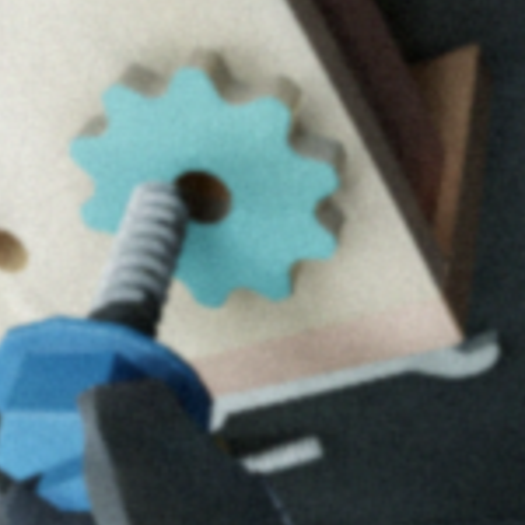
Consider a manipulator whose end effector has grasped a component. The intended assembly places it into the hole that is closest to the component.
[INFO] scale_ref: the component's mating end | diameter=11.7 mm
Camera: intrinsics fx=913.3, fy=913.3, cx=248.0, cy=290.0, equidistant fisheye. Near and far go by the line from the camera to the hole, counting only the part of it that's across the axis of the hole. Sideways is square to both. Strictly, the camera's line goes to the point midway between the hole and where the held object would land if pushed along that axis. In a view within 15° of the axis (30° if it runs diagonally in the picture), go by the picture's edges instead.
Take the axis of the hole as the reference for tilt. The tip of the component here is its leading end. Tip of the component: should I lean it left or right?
Right.

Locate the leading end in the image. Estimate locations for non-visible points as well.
(159, 202)

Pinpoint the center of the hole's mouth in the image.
(201, 198)

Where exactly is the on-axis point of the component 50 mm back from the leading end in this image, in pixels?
(87, 419)

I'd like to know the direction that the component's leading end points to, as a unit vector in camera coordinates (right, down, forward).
[0.14, -0.70, 0.70]

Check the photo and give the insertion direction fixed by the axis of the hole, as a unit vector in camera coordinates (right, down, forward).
[0.26, -0.63, 0.74]

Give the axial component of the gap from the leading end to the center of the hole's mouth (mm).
4 mm

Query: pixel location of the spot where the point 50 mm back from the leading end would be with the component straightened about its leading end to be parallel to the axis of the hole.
(46, 395)

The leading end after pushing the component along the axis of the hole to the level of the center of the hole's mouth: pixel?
(167, 189)

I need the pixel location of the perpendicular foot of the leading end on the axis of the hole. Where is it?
(194, 211)

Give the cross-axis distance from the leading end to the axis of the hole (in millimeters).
7 mm
